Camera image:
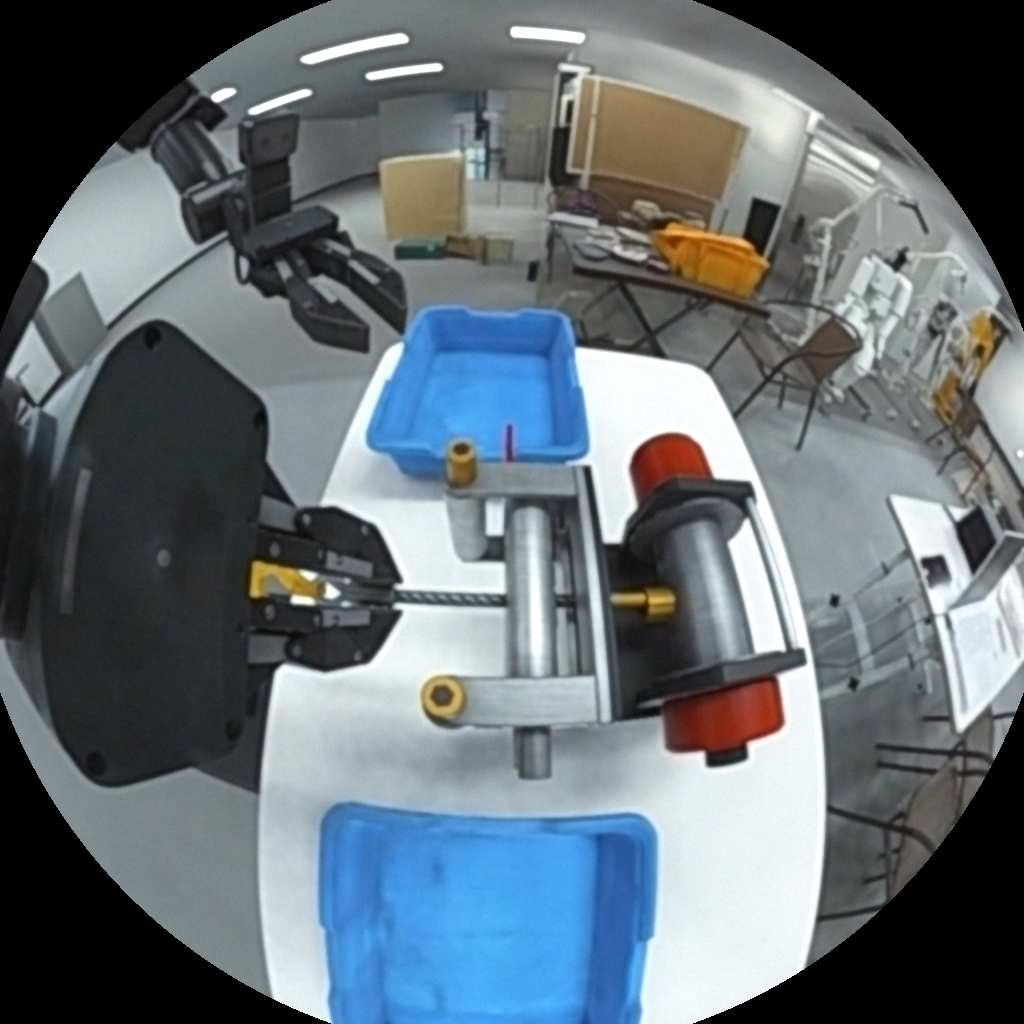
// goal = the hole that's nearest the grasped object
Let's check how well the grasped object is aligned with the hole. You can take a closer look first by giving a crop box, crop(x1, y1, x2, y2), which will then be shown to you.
crop(590, 560, 690, 660)
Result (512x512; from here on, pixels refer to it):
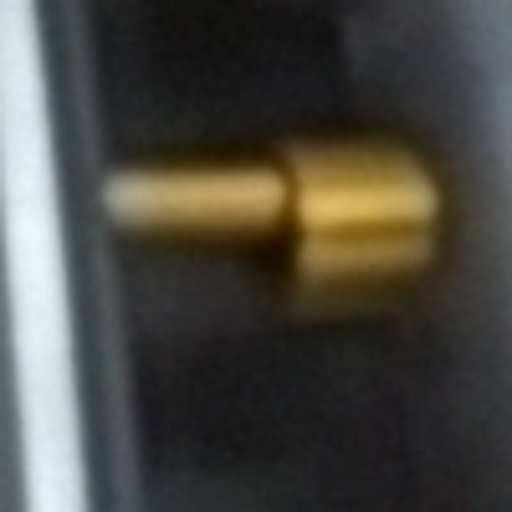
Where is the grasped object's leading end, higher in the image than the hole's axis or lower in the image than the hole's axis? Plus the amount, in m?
higher, 0.0036 m
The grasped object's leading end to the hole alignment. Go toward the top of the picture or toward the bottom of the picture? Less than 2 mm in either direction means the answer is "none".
down
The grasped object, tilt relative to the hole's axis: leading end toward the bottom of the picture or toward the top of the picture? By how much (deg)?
0°
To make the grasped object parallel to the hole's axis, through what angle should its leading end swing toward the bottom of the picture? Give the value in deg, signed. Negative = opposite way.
0
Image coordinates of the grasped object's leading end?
(275, 202)
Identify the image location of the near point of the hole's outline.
(284, 232)
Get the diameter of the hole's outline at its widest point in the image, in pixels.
80 px
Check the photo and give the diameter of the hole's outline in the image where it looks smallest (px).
30 px
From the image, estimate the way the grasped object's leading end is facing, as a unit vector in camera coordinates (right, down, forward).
[1.00, 0.04, 0.09]
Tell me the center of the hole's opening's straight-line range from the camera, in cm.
22.8 cm
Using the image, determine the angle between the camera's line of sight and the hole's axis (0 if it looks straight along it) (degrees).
68°
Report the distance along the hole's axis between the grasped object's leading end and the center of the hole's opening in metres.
0.0010 m
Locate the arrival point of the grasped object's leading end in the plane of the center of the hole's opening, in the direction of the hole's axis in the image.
(283, 201)
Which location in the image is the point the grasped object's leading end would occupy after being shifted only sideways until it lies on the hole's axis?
(261, 233)
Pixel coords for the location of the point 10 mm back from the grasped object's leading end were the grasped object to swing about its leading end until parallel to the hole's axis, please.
(193, 205)
